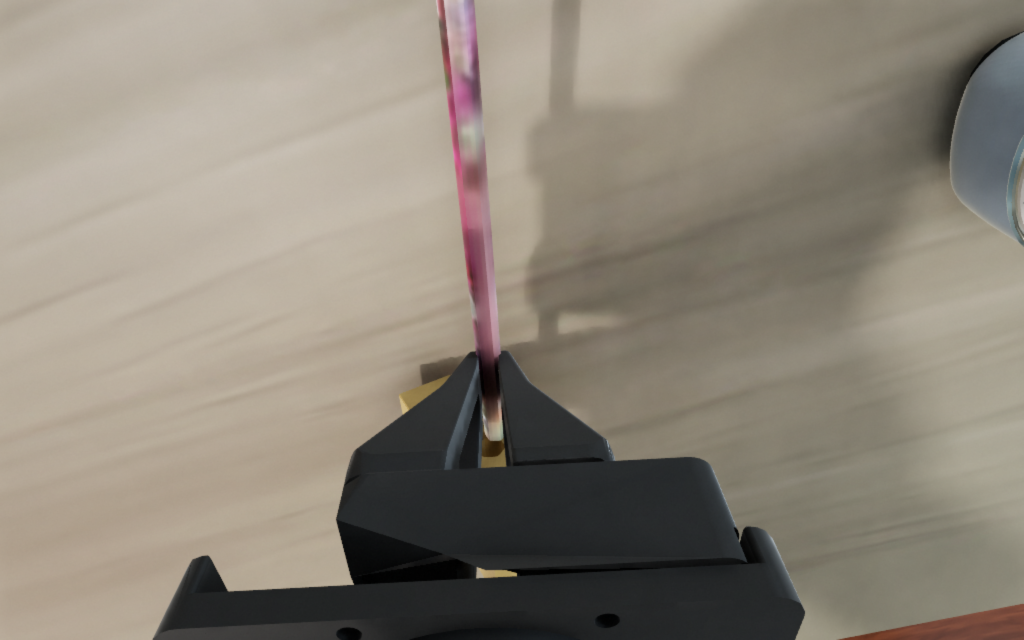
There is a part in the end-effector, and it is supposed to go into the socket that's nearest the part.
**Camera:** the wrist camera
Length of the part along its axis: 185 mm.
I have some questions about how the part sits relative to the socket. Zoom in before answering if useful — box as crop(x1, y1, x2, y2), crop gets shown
crop(440, 360, 550, 470)
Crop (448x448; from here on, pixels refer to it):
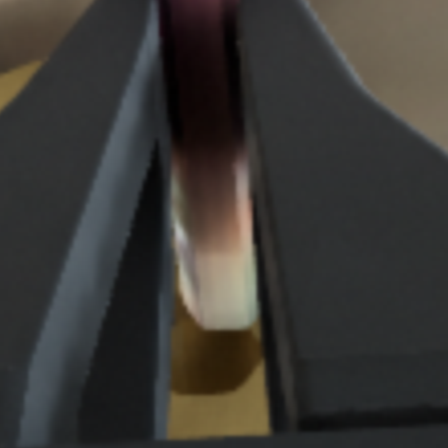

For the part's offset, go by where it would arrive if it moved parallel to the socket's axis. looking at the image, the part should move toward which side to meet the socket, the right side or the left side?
the left side

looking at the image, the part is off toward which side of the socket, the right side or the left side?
the right side

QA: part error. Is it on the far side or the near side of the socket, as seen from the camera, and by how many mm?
Far side, 3.2 mm

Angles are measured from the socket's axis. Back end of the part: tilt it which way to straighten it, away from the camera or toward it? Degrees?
Away from the camera, 7°

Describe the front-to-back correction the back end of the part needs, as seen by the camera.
Leaning away from the camera

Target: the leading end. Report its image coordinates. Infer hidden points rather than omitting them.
x=227, y=301

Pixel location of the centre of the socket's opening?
x=207, y=355

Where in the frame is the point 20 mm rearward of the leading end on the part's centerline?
x=212, y=143

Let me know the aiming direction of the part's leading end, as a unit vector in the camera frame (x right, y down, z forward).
[0.04, 0.76, 0.65]

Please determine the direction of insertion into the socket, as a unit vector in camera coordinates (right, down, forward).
[0.05, 0.83, 0.56]

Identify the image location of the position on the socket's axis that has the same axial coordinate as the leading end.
x=204, y=330

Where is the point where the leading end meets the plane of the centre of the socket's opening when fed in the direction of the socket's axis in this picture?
x=229, y=326

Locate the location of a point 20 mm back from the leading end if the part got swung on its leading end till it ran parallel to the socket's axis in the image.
x=210, y=122
